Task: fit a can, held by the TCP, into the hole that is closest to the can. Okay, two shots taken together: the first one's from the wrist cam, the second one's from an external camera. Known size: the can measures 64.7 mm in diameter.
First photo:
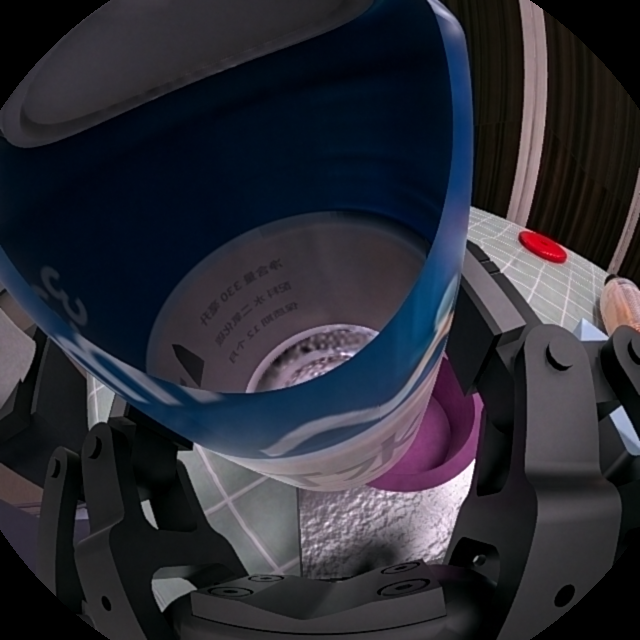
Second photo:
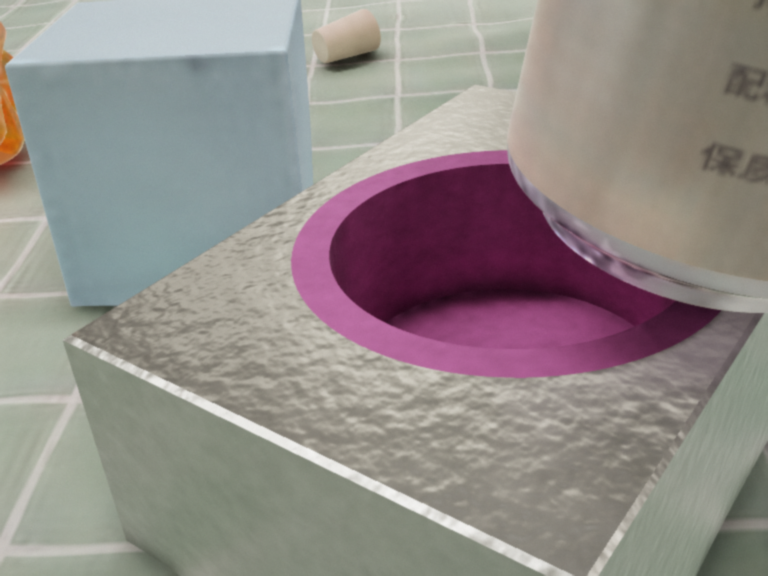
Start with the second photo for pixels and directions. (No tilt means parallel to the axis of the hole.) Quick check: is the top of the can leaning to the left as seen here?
No.
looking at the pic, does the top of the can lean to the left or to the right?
right
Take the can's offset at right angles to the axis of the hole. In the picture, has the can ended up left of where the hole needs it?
No
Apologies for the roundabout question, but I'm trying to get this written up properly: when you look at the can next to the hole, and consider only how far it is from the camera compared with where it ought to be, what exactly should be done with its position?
Move it farther from the camera
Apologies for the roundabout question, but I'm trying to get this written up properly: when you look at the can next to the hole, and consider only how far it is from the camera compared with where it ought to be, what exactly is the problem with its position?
It's too close to the camera
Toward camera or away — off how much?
7.2 mm toward the camera.
